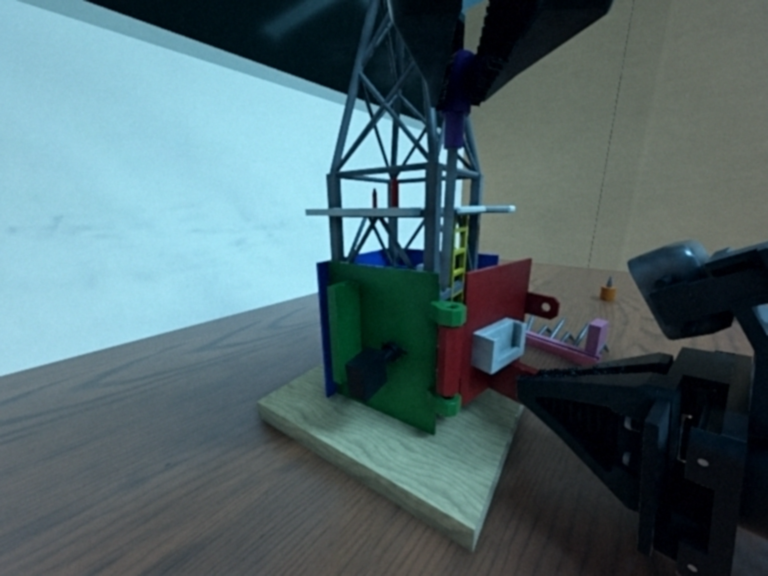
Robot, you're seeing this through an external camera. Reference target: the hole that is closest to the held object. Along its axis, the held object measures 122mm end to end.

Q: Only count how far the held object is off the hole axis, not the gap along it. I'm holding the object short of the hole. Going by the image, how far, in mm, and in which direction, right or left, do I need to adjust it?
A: 4.9 mm, right
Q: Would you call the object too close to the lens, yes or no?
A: No
